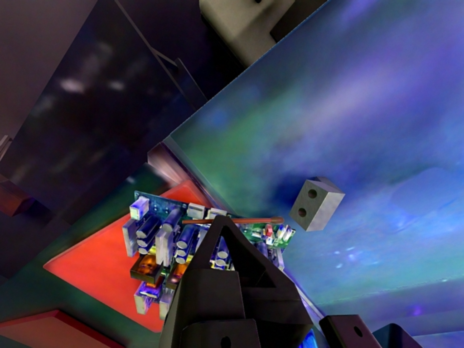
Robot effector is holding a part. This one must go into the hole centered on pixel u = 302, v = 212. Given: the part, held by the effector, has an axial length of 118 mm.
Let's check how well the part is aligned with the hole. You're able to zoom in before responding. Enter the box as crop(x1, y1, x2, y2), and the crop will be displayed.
crop(240, 170, 340, 270)
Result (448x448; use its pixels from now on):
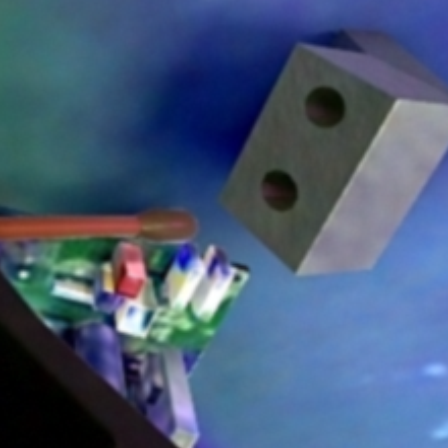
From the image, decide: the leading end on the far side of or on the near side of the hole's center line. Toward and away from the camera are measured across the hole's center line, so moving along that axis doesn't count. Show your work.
Leading end at [191, 225], hole at [278, 190]
Gap along the axis ≈ 32.4 mm
Pushed straight in, it lands at [270, 222]
Its miss has a component of 12.8 px to the far side
Scale that way ≈ 2.97 px/mm
Offset = 12.8 / 2.97 = 4.3 mm
=> far side
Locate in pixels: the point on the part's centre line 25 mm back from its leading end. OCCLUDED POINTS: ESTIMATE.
[120, 226]
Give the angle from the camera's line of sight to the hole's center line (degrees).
37 degrees
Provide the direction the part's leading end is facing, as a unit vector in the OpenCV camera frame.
[0.89, 0.13, 0.44]
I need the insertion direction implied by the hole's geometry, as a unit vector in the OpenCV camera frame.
[0.89, 0.12, 0.45]
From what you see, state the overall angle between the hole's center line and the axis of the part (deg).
1 degree
